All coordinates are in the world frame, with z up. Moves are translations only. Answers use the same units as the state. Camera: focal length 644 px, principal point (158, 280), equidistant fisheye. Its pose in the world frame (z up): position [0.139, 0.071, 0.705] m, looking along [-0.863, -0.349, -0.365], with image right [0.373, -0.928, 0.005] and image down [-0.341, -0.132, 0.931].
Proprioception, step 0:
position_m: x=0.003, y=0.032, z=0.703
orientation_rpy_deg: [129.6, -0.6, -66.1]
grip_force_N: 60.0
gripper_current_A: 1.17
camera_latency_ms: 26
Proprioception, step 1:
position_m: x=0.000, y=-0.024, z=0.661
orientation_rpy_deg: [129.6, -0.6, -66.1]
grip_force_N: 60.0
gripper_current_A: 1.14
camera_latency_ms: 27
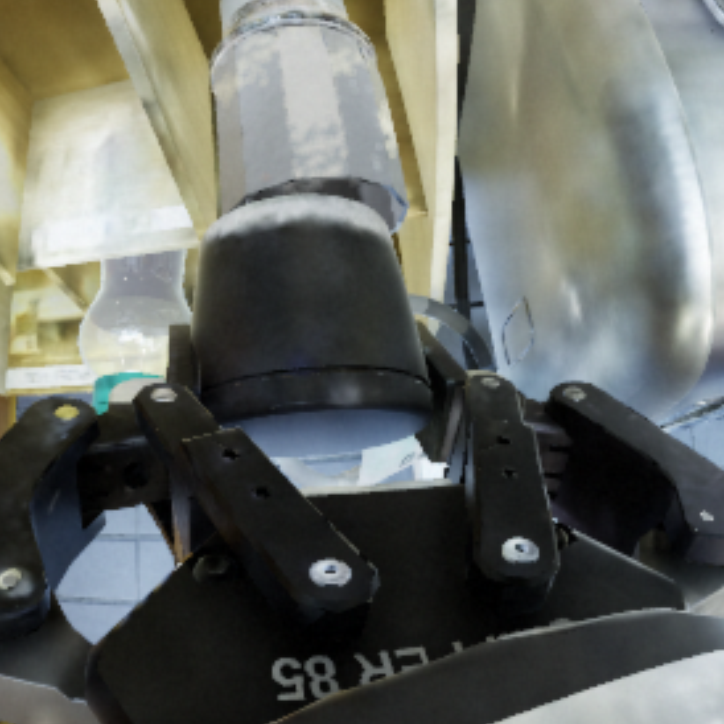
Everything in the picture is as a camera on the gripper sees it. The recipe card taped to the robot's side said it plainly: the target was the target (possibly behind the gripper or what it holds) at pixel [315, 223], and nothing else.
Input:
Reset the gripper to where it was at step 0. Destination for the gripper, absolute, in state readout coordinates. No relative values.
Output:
x=0.003, y=0.032, z=0.703

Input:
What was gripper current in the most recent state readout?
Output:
1.14 A
